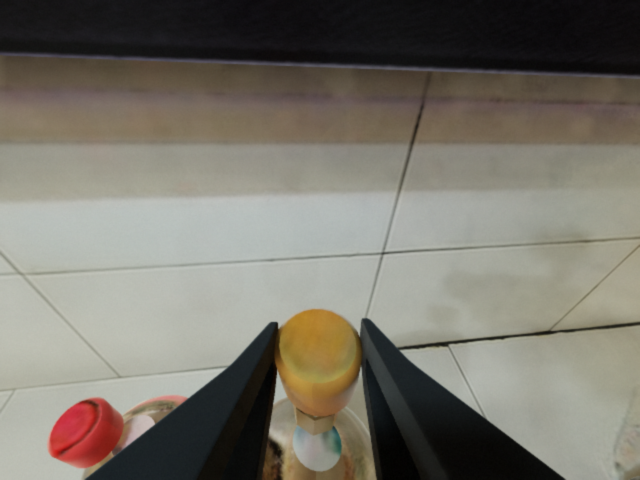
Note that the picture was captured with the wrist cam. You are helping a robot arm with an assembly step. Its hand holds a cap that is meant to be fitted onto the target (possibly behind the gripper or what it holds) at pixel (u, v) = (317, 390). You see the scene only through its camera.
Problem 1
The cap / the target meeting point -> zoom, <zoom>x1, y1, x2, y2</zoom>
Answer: <zoom>210, 280, 410, 480</zoom>
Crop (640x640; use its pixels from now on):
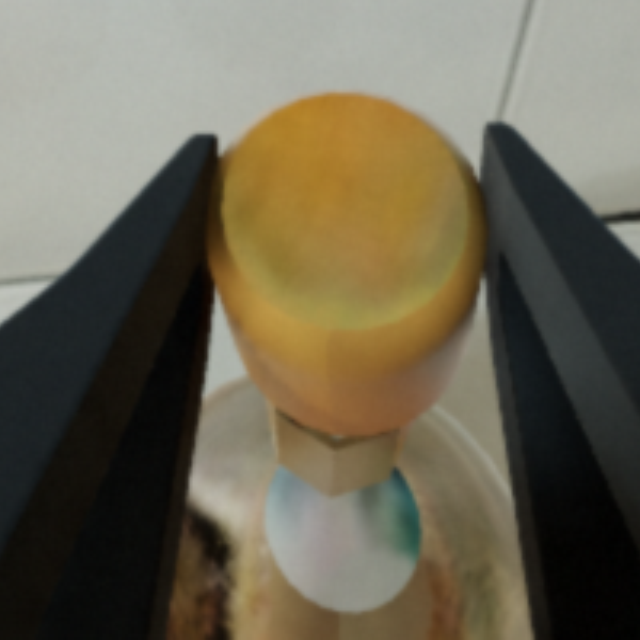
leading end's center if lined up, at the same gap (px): x=354, y=252
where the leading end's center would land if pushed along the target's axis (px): x=341, y=395
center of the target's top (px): x=344, y=355

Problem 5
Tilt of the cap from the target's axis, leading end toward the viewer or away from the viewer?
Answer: away
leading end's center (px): x=350, y=297
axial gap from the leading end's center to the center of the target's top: 36.6 mm
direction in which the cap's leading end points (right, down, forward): [-0.03, 0.72, 0.69]

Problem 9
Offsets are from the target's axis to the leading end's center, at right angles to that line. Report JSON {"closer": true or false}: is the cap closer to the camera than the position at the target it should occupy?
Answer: {"closer": true}

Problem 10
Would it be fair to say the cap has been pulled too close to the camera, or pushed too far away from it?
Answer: pulled
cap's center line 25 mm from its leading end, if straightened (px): x=359, y=204

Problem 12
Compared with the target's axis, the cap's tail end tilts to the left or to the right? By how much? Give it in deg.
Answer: left, 0.3 degrees
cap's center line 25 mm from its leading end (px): x=357, y=214
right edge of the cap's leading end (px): x=473, y=311
